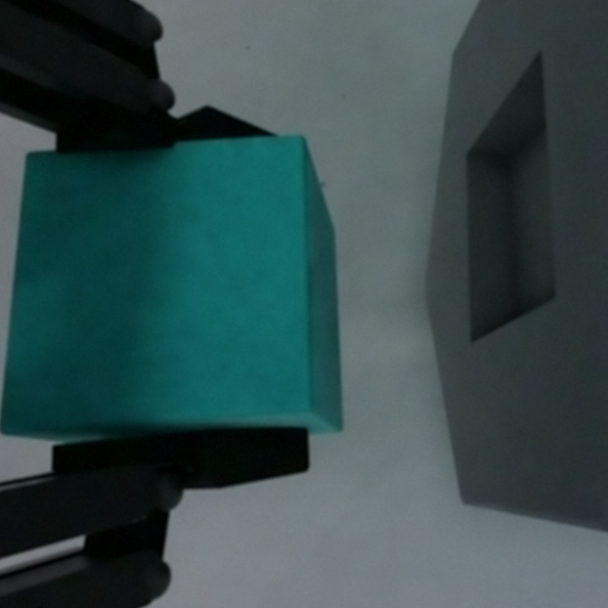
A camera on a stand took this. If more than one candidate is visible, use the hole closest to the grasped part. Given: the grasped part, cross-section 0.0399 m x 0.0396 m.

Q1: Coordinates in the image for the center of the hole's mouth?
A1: (502, 212)

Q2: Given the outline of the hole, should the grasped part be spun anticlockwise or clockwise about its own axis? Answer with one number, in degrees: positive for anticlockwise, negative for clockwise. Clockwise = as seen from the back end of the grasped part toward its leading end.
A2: -2.2

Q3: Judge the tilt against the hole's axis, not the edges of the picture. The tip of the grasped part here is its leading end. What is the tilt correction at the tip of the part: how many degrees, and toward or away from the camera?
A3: 11.3° away from the camera

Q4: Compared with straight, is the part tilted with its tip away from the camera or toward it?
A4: It's tilted with its tip toward the camera.

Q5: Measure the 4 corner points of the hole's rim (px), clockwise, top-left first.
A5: (541, 47), (556, 298), (470, 343), (466, 154)

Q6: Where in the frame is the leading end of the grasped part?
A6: (326, 300)

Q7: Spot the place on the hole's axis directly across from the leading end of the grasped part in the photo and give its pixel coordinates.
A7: (330, 197)

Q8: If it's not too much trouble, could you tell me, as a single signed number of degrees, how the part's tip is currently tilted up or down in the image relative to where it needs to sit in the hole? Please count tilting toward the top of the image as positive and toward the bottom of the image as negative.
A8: +7.8°

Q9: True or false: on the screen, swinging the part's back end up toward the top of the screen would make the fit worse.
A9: False

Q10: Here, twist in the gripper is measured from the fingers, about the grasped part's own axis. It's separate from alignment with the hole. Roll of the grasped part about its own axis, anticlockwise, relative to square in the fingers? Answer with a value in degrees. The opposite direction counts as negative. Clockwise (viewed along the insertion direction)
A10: 5.1

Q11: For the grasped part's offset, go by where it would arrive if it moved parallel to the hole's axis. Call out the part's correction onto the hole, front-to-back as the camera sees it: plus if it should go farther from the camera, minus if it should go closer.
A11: +5 mm

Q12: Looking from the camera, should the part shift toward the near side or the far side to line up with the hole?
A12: Far side

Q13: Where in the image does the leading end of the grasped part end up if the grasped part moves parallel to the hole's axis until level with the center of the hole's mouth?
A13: (504, 308)

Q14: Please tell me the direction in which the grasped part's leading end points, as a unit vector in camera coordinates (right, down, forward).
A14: [1.00, -0.07, 0.04]

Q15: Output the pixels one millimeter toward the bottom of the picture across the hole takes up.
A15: 5.6

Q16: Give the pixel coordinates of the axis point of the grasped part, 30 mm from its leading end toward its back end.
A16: (141, 313)

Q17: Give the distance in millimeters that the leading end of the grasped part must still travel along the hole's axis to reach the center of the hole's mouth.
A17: 31 mm

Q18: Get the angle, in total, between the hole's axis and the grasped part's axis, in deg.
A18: 13.7 deg
